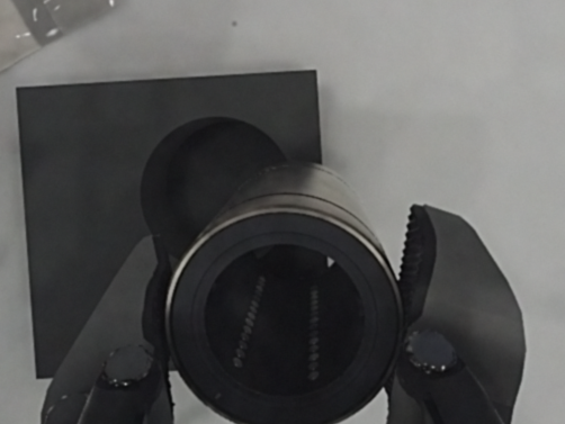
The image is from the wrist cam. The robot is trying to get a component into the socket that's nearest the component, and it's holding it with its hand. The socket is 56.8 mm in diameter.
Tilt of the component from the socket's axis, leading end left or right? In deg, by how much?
1 degree right
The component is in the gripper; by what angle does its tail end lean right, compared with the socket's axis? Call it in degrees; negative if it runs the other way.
-1
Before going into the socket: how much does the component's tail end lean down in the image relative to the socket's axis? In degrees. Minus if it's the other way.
6
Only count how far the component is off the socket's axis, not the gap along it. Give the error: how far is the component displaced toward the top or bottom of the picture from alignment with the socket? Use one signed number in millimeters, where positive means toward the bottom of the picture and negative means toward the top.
+13.2 mm
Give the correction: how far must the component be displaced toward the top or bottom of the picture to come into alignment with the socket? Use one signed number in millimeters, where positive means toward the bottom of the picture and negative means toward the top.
-13.2 mm
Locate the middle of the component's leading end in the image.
[296, 231]
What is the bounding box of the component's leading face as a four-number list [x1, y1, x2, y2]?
[225, 160, 368, 299]
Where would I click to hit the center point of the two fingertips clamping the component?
[286, 248]
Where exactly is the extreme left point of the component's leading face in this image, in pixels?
[225, 230]
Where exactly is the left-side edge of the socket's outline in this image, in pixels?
[140, 193]
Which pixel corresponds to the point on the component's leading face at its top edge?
[296, 160]
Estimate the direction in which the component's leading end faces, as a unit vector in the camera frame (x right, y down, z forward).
[0.02, -0.12, 0.99]
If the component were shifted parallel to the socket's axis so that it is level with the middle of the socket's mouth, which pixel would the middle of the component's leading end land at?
[297, 229]
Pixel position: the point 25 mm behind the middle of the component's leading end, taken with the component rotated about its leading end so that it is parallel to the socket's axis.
[295, 246]
